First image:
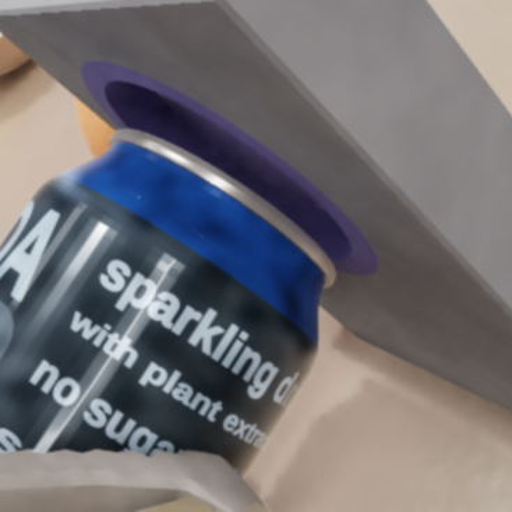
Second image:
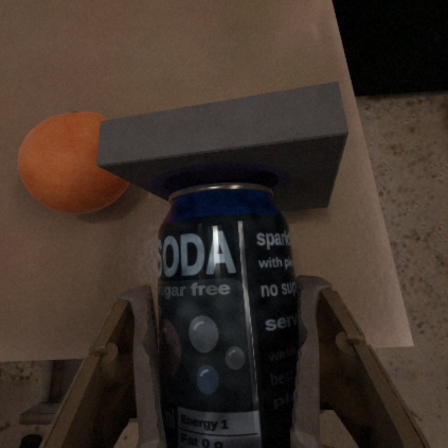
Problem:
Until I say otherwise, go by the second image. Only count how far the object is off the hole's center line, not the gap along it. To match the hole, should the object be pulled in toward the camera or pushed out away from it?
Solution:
Pulled in
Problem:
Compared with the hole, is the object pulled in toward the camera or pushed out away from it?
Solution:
Pushed out
